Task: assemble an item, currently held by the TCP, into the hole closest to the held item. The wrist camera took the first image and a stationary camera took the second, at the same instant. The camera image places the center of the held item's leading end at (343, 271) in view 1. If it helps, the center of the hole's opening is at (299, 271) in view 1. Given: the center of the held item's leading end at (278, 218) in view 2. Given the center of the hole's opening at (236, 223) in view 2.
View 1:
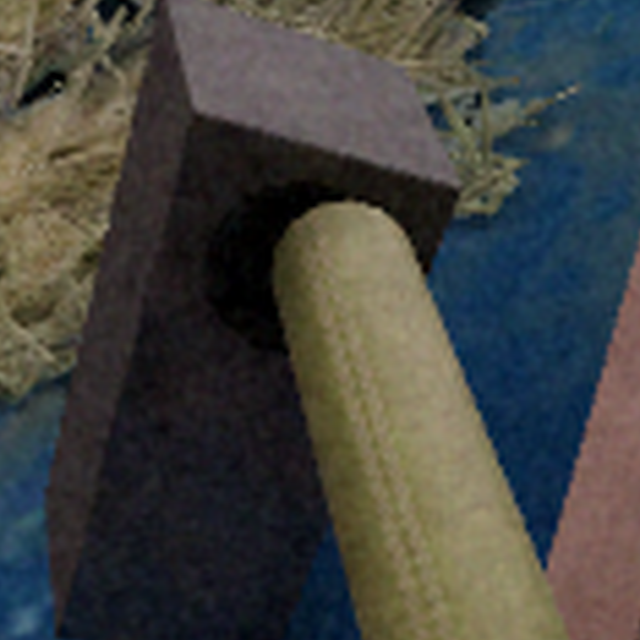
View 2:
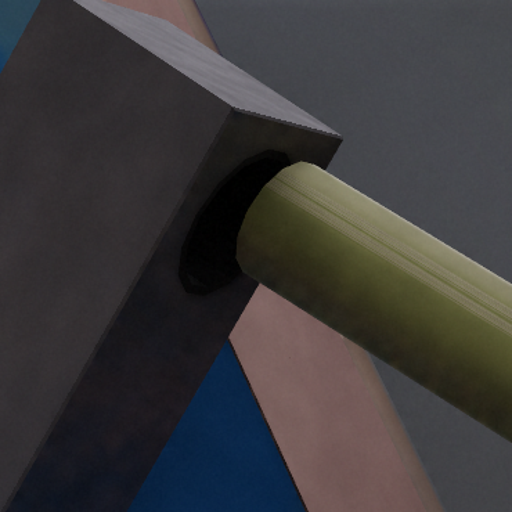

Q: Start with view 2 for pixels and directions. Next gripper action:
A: Tilt the item's back end 2 degrees down in the image and 3 degrees away from the camera, pivoting on its leading end. Shift the item 5 mm down in the image and 4 mm towards the camera. Then guide it straight in.
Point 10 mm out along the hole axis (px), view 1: (310, 307)
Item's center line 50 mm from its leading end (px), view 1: (406, 461)
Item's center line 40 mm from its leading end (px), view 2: (464, 333)
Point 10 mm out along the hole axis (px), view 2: (281, 253)
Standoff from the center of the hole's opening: 4 mm
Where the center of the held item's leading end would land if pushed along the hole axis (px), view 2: (261, 206)
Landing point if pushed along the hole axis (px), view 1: (339, 257)

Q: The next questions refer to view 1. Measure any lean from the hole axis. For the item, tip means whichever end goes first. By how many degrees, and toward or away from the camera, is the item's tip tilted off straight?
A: 3 degrees, away from the camera.
